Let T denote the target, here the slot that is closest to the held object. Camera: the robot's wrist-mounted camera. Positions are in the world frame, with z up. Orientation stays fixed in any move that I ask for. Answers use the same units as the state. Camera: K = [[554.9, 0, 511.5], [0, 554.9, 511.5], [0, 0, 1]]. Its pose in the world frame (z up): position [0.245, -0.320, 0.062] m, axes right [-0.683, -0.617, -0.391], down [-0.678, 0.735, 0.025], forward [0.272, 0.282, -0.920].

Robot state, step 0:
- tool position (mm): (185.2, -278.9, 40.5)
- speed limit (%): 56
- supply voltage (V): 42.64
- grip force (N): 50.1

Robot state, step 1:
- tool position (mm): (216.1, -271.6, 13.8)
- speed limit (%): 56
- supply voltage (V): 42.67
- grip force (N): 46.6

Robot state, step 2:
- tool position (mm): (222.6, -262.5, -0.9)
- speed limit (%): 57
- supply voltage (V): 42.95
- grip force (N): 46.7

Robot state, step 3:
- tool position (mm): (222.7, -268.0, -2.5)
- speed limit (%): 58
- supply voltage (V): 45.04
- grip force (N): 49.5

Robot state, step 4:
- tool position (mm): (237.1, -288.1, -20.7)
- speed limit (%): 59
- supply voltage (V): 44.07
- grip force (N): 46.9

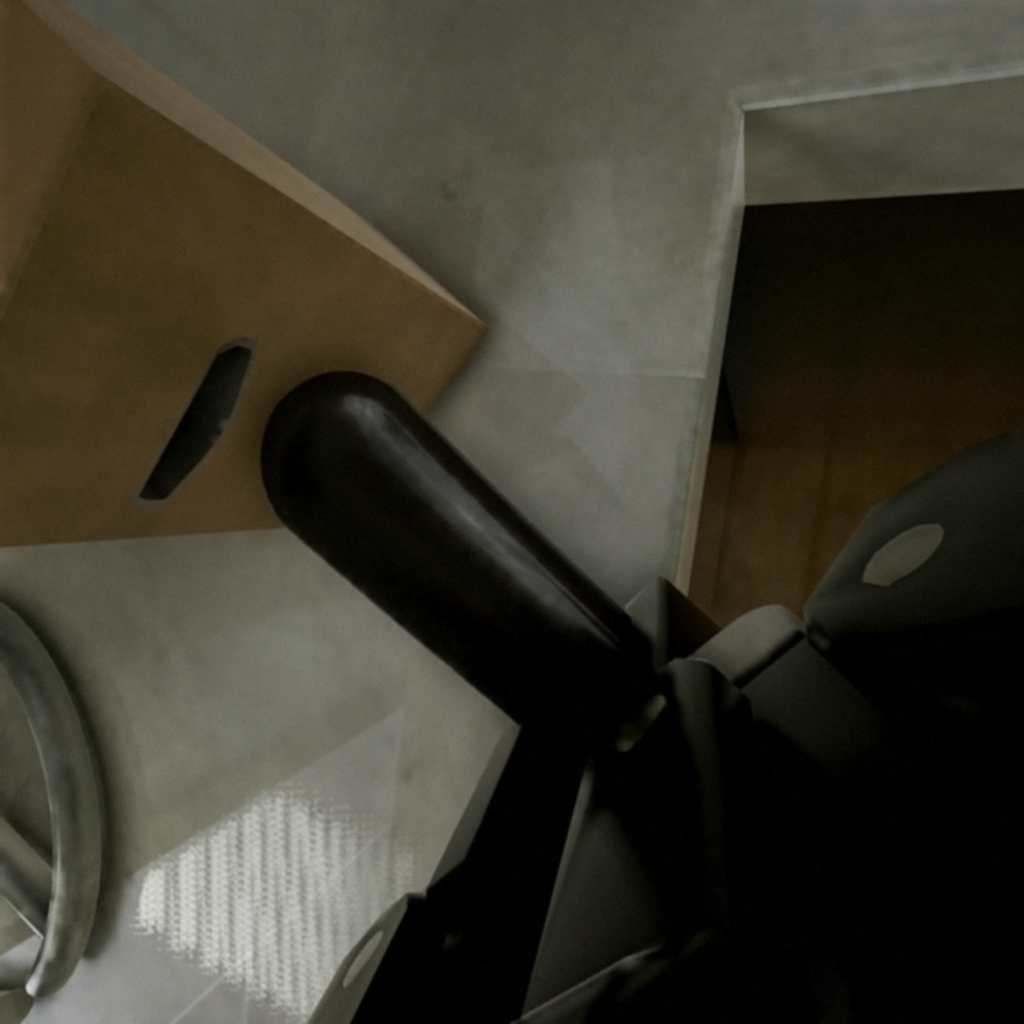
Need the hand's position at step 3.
(222.7, -268.0, -2.5)
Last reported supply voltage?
44.07 V
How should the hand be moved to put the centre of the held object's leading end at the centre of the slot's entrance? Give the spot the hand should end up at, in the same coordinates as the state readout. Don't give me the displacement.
(242.7, -279.6, -16.9)
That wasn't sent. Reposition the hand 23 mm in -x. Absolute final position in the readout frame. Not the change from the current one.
(214.1, -288.1, -20.7)
